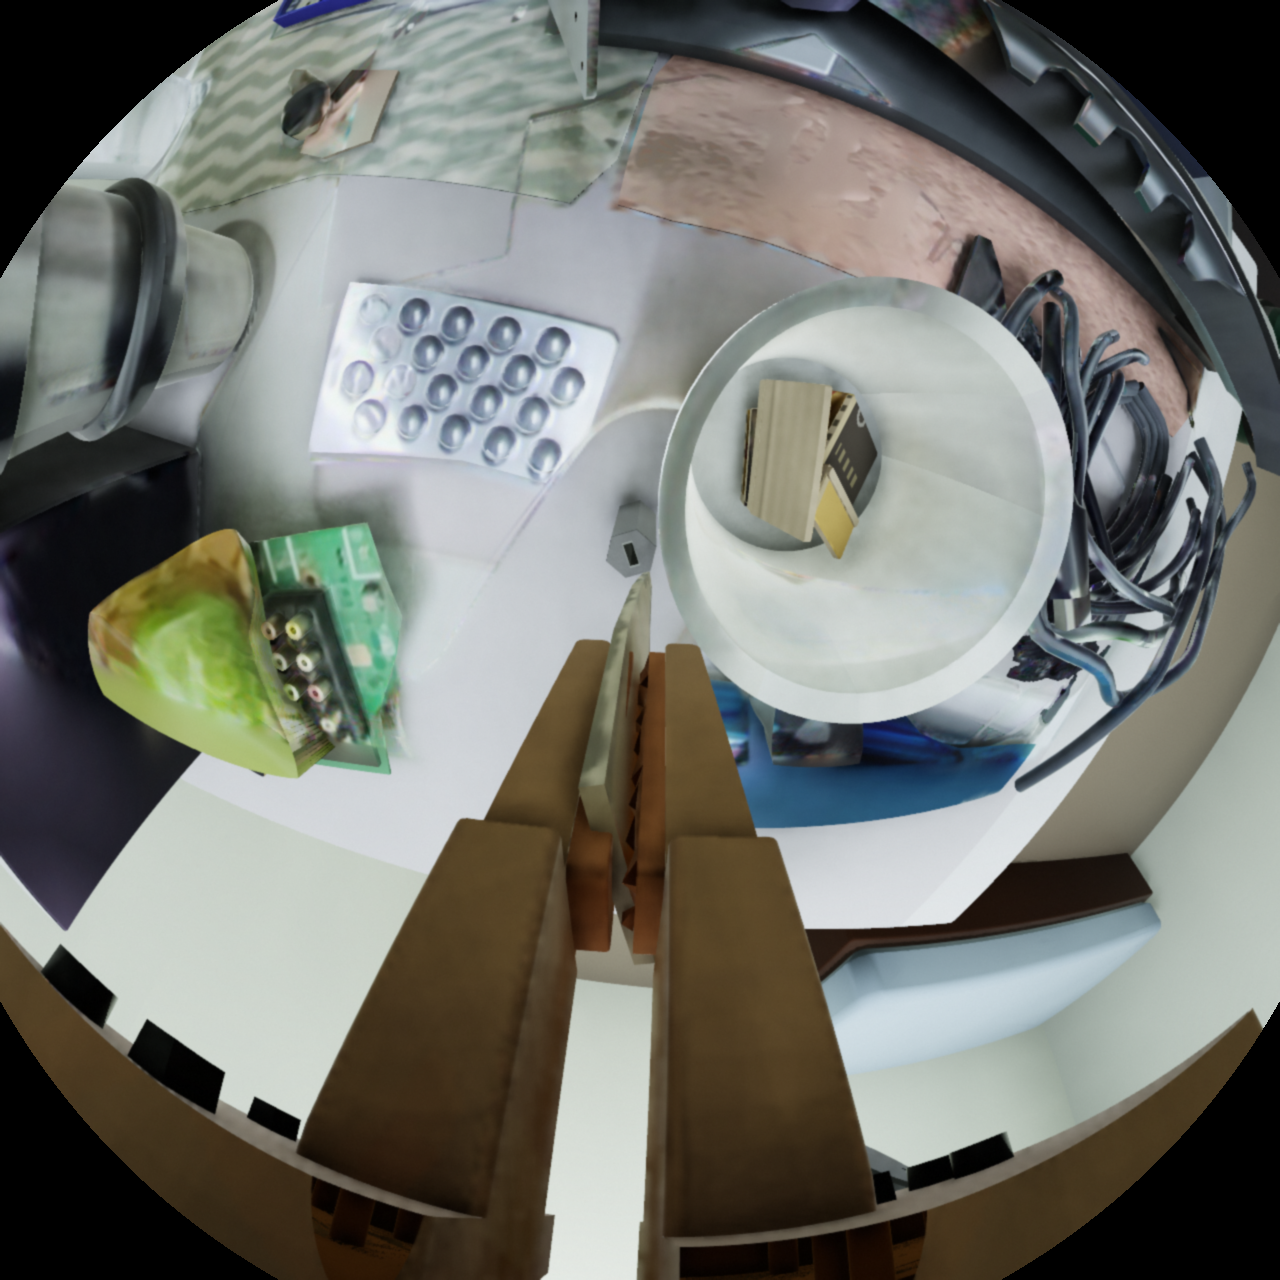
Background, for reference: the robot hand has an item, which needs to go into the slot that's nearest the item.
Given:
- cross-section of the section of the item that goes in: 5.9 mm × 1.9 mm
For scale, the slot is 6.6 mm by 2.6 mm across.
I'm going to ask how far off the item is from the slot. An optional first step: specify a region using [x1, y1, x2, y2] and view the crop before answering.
[560, 510, 700, 650]
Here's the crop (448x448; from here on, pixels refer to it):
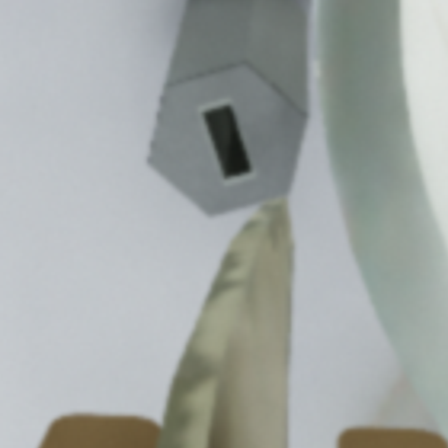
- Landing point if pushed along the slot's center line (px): (278, 174)
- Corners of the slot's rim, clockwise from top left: (201, 112), (230, 103), (252, 171), (224, 179)
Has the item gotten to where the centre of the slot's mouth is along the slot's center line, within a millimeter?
No
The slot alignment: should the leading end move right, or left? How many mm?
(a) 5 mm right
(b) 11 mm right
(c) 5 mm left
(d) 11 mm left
c
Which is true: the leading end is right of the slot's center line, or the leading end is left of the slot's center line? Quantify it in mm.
Right, 5 mm
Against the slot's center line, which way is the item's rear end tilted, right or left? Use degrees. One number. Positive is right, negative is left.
-1
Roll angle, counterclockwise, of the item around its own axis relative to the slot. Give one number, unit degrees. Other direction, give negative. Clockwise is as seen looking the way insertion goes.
-5
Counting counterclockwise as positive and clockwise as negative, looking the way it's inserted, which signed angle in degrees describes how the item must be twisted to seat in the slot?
5°
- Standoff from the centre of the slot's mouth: 8 mm
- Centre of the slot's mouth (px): (227, 142)
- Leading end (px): (277, 205)
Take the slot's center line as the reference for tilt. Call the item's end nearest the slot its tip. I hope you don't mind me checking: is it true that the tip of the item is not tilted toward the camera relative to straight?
Yes
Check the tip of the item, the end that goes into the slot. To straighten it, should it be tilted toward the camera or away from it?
Toward the camera
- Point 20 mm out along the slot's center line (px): (216, 225)
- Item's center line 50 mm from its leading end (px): (255, 387)
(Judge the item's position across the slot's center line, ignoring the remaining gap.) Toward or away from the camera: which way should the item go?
Toward the camera
